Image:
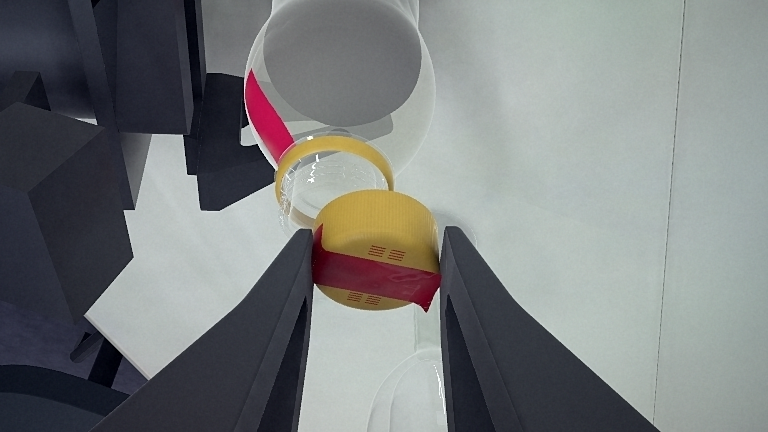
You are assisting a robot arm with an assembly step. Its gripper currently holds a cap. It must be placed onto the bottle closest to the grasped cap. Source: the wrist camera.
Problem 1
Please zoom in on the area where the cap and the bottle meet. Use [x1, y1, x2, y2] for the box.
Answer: [170, 30, 500, 360]
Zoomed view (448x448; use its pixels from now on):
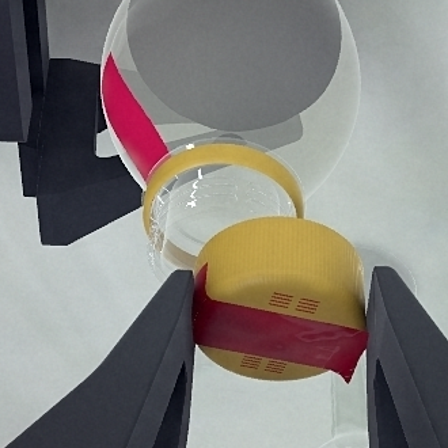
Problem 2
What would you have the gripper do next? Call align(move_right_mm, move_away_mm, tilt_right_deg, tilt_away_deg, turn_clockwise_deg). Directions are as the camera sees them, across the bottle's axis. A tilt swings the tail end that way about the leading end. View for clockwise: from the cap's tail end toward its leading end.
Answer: align(-10.4, 2.1, 1, -4, 0)
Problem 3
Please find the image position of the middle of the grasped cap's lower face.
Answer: [278, 276]
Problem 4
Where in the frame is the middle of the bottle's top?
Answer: [221, 264]
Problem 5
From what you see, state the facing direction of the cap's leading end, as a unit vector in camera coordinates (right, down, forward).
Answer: [0.00, -0.73, 0.69]
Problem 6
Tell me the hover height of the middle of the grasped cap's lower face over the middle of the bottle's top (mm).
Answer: 4.7
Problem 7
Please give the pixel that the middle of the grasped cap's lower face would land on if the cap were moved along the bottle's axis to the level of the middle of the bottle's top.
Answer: [278, 258]
